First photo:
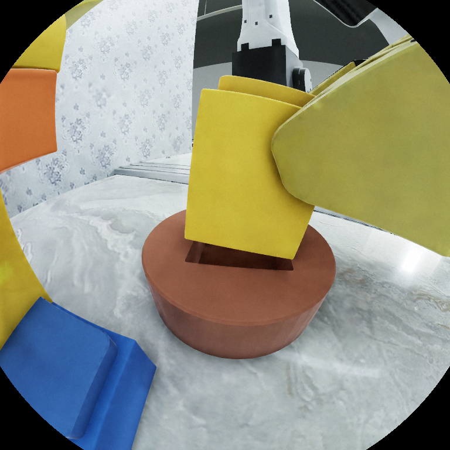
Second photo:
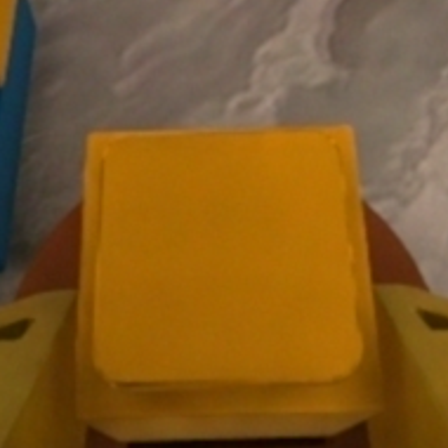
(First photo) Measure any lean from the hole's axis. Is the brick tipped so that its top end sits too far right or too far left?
right
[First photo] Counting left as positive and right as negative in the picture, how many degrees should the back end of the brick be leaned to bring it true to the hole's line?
7°
